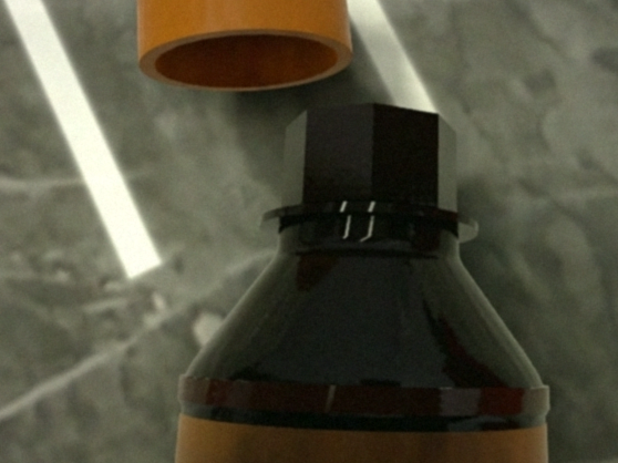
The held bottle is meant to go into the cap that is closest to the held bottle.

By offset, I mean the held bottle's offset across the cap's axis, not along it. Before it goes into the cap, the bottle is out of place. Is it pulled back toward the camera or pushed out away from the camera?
Pushed out
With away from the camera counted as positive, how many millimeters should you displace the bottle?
-0.8 mm
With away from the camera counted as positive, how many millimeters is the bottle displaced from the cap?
0.8 mm
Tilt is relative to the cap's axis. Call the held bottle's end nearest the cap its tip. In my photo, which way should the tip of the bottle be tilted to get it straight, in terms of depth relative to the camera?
Toward the camera
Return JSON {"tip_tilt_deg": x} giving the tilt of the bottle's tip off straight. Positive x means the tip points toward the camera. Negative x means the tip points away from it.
{"tip_tilt_deg": -6.4}
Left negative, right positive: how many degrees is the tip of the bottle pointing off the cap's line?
7.2°
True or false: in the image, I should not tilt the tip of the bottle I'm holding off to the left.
False
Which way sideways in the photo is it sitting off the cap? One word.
right
